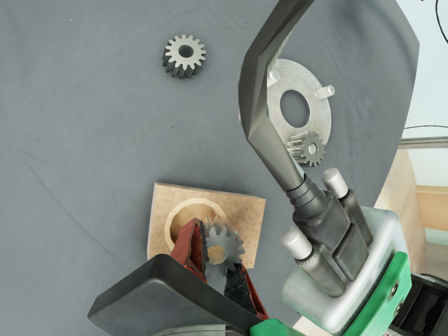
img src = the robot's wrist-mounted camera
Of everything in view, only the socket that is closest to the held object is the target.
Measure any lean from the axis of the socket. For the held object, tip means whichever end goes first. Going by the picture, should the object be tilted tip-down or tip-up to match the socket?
tip-down
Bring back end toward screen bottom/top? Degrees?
Toward screen top, 9°
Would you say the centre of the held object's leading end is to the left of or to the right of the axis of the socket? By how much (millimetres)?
Right, 6.4 mm
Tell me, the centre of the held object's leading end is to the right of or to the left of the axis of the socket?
Right
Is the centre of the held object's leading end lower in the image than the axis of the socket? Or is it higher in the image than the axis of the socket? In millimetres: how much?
Lower, 3.1 mm
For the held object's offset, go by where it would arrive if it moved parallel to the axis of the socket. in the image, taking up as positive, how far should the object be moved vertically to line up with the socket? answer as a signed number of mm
+3.1 mm
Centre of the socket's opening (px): (197, 230)
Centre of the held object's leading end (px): (210, 238)
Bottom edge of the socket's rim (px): (198, 255)
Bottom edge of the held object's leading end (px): (210, 260)
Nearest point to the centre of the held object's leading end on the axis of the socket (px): (202, 236)
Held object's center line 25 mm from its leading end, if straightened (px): (221, 249)
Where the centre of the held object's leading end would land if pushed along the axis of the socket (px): (204, 233)
